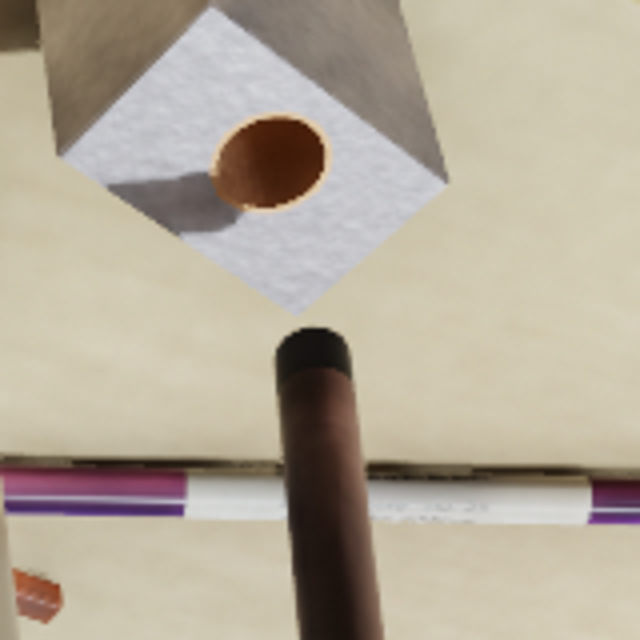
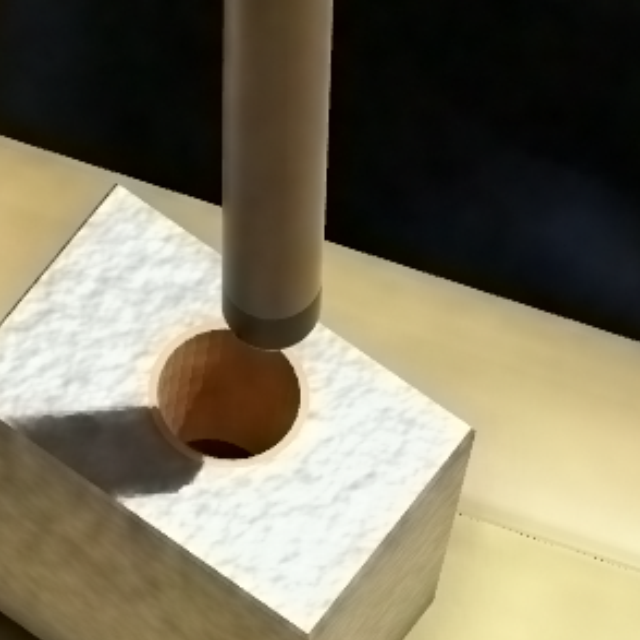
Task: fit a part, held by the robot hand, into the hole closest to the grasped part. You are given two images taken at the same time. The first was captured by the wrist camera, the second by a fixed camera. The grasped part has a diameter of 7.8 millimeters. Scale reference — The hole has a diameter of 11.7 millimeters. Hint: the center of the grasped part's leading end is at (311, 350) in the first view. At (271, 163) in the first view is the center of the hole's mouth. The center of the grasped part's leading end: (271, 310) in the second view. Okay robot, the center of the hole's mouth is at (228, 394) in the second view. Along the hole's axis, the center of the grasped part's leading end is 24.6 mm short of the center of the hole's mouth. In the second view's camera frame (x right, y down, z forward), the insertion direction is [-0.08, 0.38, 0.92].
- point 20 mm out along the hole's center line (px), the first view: (297, 288)
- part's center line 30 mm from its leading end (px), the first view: (334, 569)
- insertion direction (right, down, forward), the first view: [-0.08, -0.81, 0.59]
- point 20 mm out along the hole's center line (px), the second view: (247, 287)
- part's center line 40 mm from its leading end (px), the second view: (276, 81)
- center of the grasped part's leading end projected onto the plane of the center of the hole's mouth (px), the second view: (247, 441)
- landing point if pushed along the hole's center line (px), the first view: (278, 195)

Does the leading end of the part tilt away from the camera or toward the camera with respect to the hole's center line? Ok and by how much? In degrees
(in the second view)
away, 2°

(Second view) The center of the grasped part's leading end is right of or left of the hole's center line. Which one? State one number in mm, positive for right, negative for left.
2.1

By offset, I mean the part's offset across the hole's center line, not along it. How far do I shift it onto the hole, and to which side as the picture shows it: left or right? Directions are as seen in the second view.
2.1 mm to the left

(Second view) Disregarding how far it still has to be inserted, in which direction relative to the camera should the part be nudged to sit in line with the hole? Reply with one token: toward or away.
away

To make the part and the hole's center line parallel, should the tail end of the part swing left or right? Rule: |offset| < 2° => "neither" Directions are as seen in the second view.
right

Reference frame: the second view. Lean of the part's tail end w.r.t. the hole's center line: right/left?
left

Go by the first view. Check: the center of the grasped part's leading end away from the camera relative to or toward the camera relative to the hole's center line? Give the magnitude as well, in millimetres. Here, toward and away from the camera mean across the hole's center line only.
away, 4.4 mm

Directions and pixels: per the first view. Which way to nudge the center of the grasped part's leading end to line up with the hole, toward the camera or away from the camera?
toward
